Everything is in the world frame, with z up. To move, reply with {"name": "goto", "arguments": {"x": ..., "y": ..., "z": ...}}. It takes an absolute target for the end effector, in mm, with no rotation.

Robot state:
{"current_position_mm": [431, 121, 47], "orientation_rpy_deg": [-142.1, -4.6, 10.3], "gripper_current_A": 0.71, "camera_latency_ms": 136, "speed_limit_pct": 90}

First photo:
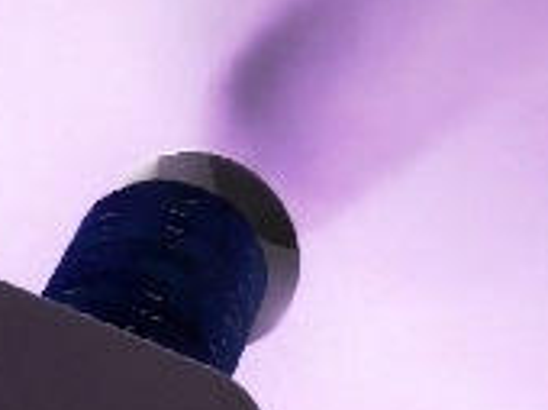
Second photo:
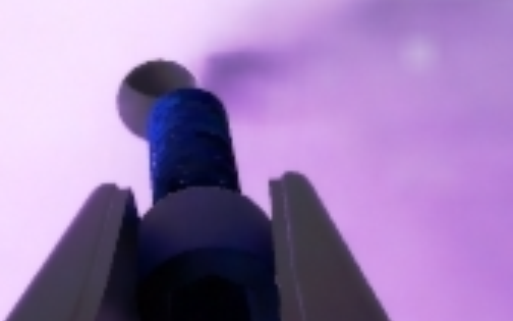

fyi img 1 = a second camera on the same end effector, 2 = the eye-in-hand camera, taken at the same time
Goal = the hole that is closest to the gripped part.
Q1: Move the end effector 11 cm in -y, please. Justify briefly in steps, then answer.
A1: Now at [431, 121, 47]
Move by [0, -110, 0]
x: 431 + 0 = 431
y: 121 - 110 = 11
z: 47 + 0 = 47
Answer: {"name": "goto", "arguments": {"x": 431, "y": 11, "z": 47}}
